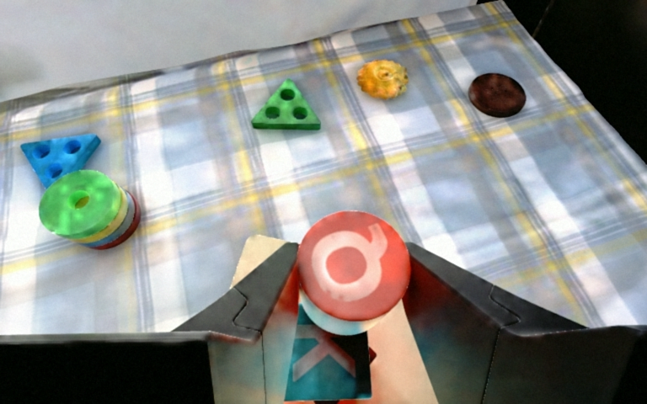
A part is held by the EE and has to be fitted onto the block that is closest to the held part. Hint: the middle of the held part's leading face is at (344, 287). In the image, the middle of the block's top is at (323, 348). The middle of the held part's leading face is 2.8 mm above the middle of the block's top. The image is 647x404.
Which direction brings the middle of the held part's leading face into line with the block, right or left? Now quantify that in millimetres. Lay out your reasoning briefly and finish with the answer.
Lower end at (344, 287), block at (323, 348)
Gap along the axis ≈ 2.8 mm
Pushed straight on, it lands at (344, 289)
Its miss has a component of 21.2 px right
Scale that way ≈ 3.04 px/mm
Offset = 21.2 / 3.04 = 7.0 mm
Answer: Left, 7.0 mm
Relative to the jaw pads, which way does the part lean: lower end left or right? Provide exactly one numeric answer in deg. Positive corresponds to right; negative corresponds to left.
0
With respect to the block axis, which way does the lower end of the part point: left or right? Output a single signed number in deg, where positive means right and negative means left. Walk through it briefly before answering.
Lower end at (344, 287)
20 mm back along its center line: (350, 270)
If it were straight, that would be at (349, 270)
The difference has a component of 1.4 px right
At about 3.51 px/mm, that's 1.4 / 3.51 = 0.4 mm
Its top leans asin(0.4 / 20) = 1° that way, so its lower end points left
Answer: -1
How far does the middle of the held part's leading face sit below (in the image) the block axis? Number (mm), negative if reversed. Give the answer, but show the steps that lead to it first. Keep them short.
Lower end at (344, 287), block at (323, 348)
Gap along the axis ≈ 2.8 mm
Pushed straight on, it lands at (344, 289)
Its miss has a component of 59.1 px toward the top of the picture
Scale that way ≈ 3.15 px/mm
Offset = 59.1 / 3.15 = 18.8 mm
Answer: -18.8
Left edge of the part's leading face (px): (298, 286)
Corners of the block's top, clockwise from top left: (278, 302), (366, 300), (373, 399), (276, 402)
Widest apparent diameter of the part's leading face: 93 px
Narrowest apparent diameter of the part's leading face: 89 px
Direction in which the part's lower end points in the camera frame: [-0.04, 0.45, 0.89]
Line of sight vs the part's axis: 15°
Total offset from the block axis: 20.0 mm
